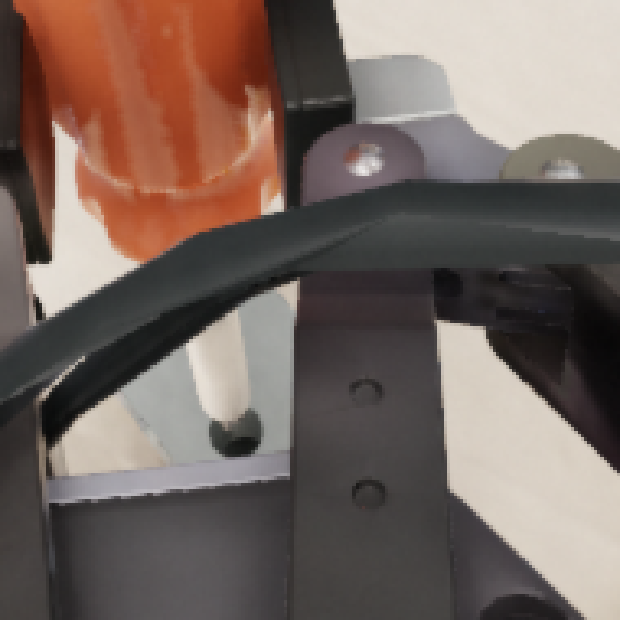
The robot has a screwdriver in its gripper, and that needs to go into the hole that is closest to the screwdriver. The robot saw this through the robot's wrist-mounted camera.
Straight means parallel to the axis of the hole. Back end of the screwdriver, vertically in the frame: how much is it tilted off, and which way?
5°, up
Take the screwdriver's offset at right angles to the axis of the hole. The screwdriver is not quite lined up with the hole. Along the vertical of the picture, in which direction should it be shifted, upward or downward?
Upward
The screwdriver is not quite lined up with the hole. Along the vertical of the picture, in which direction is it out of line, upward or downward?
Downward
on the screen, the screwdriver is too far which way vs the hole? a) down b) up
a
